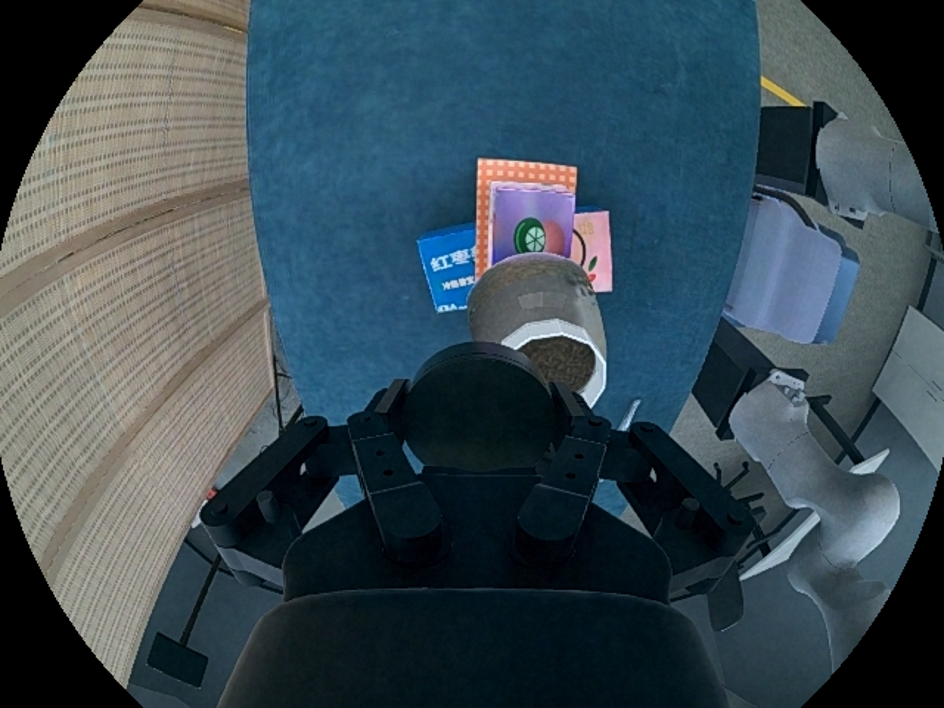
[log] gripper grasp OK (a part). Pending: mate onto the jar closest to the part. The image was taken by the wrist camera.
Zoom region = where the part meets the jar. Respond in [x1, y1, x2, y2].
[210, 170, 680, 640]
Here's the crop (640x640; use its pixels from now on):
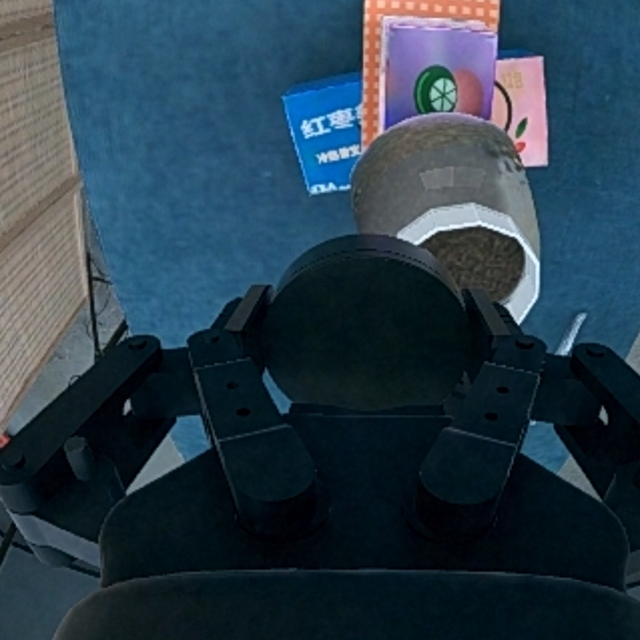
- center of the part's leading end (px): [366, 323]
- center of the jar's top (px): [464, 292]
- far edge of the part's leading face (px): [380, 395]
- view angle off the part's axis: 33°
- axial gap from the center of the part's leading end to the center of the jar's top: 15 mm
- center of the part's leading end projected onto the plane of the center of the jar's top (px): [367, 296]
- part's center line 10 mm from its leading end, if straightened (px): [366, 344]

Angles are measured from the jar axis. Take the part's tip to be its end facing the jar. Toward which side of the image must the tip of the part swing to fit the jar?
Right

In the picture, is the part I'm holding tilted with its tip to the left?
Yes

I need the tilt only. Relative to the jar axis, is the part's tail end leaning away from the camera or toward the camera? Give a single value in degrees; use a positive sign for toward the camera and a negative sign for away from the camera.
+8

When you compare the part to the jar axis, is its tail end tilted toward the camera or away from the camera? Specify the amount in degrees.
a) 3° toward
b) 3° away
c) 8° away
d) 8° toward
d
